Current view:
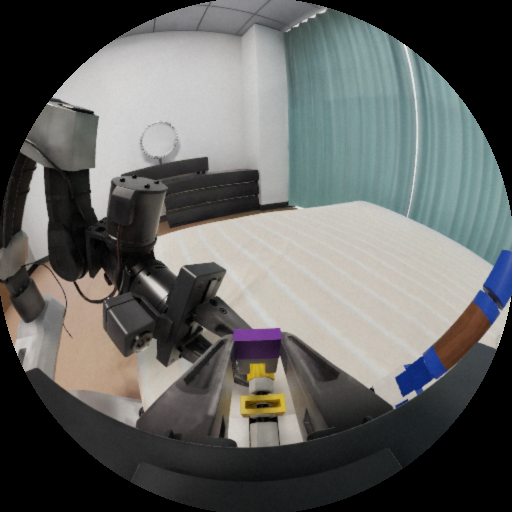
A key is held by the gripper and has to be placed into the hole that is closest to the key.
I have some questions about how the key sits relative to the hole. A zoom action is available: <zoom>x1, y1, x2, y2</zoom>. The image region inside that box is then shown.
<zoom>210, 340, 320, 450</zoom>
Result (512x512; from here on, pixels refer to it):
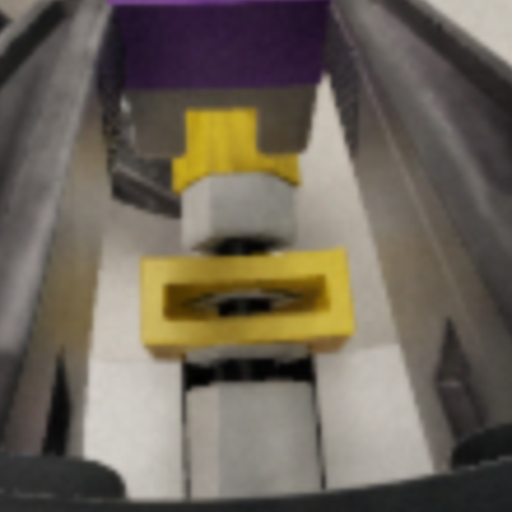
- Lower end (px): x=221, y=153
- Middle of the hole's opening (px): x=246, y=299
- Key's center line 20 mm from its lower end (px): x=221, y=83
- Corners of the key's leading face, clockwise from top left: x=143, y=146, x=299, y=142, x=301, y=157, x=142, y=162
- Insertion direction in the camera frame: [0.02, 0.86, 0.51]
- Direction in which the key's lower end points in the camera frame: [0.01, 0.91, 0.42]
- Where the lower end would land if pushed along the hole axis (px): x=223, y=196
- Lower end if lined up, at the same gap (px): x=248, y=271

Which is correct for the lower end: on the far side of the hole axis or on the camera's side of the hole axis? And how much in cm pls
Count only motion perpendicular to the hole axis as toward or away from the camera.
1.9 cm to the far side

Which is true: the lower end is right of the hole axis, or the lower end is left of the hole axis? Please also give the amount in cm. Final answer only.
0.4 cm left

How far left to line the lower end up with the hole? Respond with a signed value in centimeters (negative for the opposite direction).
-0.4

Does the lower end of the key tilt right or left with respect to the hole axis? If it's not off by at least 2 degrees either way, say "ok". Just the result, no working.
ok

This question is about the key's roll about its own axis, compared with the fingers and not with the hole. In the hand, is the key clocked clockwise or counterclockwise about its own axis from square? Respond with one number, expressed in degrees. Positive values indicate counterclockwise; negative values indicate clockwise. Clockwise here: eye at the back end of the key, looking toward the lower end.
-1

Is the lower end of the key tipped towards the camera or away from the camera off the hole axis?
Towards

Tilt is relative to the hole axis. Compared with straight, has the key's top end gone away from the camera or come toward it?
Away
